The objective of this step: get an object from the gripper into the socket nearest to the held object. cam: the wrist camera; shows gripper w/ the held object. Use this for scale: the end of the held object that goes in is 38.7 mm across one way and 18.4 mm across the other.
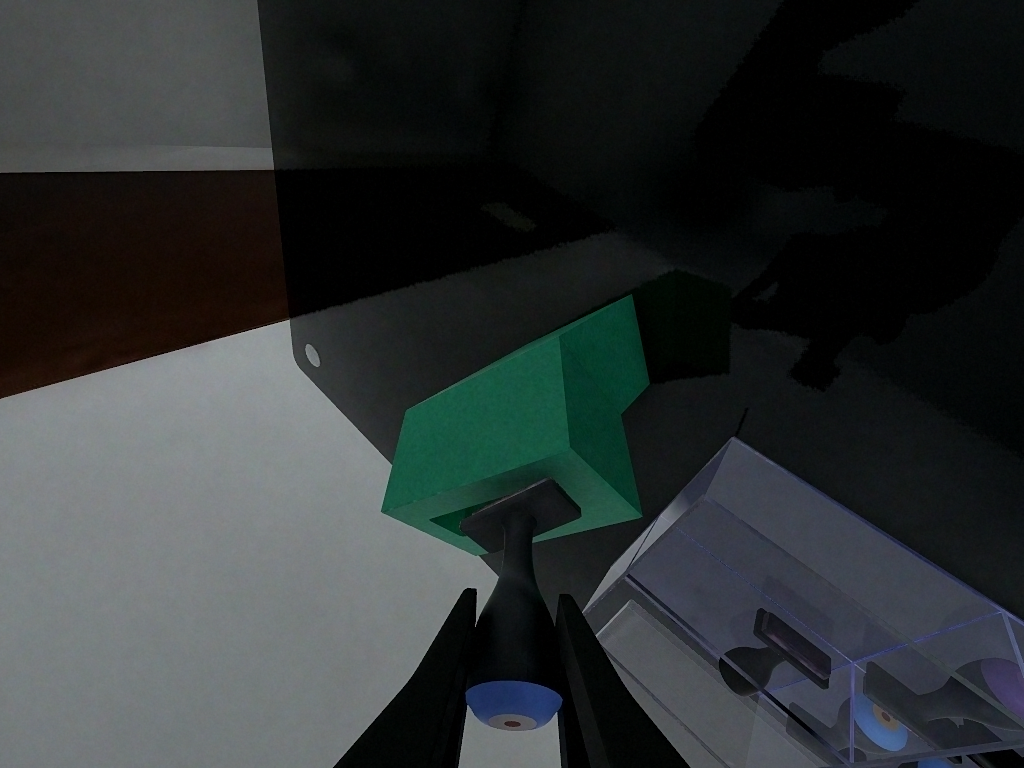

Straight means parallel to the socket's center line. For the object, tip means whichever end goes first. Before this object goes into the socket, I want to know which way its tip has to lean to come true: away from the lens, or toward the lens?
Toward the lens
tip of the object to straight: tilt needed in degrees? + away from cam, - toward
-14°
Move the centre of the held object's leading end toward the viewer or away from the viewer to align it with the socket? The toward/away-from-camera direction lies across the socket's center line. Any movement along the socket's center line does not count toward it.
Away
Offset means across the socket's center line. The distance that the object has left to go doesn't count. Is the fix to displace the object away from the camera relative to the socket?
Yes
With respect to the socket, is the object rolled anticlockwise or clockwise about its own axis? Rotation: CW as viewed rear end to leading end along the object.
Anticlockwise
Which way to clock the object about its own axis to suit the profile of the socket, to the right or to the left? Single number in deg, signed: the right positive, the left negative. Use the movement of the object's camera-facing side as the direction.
3
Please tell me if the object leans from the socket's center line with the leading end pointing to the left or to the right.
Right
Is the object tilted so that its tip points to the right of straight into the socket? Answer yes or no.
yes
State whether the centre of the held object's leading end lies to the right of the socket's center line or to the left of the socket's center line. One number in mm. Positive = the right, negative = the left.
12.9
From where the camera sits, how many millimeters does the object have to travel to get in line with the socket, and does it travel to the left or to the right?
12.9 mm, to the left
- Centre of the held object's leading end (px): (519, 502)
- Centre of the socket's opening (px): (485, 517)
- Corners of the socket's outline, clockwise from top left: (427, 519), (512, 493), (544, 515), (462, 537)
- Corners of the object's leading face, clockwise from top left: (471, 510), (549, 473), (570, 494), (493, 528)
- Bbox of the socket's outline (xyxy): [427, 493, 544, 537]
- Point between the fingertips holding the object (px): (516, 608)
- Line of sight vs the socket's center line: 67°
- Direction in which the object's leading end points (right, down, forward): [0.04, -0.56, 0.83]
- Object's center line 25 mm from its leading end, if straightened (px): (519, 579)
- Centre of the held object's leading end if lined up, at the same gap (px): (484, 531)
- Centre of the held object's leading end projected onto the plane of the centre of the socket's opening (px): (519, 487)
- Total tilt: 14°
